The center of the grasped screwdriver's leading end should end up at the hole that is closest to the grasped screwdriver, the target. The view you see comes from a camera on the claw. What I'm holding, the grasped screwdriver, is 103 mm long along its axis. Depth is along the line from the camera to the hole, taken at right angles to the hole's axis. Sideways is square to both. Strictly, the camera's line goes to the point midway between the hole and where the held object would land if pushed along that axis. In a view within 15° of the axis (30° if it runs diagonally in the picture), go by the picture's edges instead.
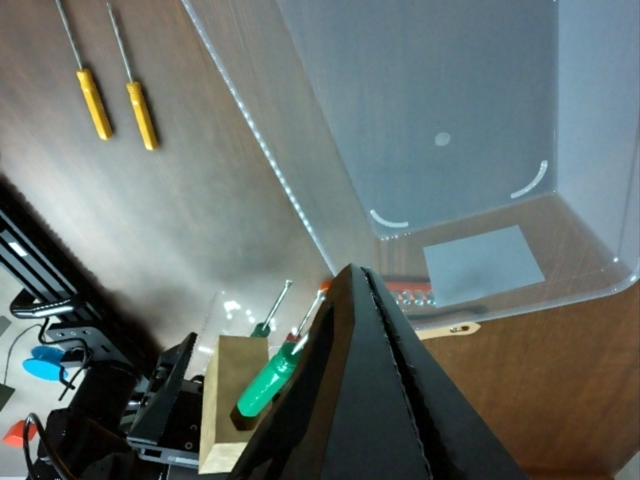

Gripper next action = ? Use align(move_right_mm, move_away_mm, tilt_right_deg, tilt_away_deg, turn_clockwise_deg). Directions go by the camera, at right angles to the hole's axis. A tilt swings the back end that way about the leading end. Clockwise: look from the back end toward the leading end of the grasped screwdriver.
align(1.3, 2.3, -5, -4, 0)
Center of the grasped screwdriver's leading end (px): (247, 406)
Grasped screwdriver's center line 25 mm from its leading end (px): (267, 382)
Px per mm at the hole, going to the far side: 2.0
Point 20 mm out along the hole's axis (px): (255, 399)
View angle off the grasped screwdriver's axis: 29.4°
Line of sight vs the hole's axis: 23.6°
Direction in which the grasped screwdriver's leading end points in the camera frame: [-0.46, 0.67, 0.58]
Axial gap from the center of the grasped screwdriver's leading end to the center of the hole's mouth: 14.4 mm
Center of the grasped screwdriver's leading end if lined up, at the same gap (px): (252, 404)
